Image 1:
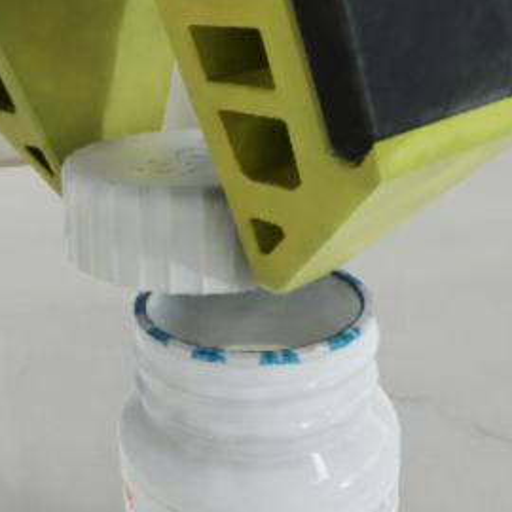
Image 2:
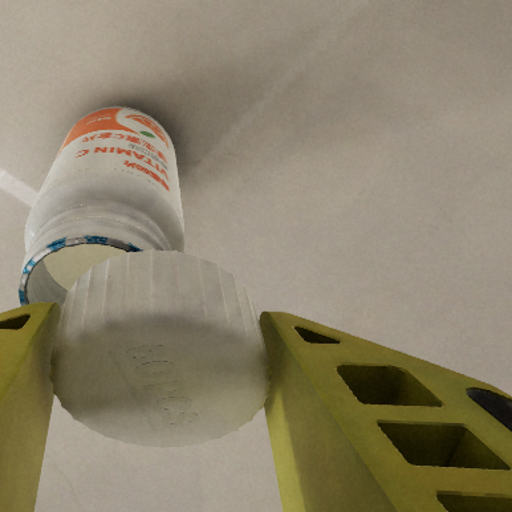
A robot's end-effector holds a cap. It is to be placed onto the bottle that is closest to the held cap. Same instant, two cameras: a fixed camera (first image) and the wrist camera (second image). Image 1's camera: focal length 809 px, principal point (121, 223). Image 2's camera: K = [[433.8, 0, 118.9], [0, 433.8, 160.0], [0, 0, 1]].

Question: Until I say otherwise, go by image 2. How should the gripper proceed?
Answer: Swing the cap's rear end 3° toward the viewer, pivoting on its leading end. Shift the cap 14 mm to the left. Then push it straight on.
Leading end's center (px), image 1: (195, 245)
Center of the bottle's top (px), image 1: (250, 297)
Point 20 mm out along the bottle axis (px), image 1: (247, 169)
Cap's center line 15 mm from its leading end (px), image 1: (193, 155)
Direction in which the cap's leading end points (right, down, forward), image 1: [0.04, 0.95, 0.30]
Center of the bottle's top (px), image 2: (95, 301)
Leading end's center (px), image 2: (157, 323)
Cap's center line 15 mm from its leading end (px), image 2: (158, 388)
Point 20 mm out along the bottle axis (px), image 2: (82, 379)
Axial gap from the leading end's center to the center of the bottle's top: 4 mm
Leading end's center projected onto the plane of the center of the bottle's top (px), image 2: (157, 309)
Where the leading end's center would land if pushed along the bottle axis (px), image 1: (196, 268)
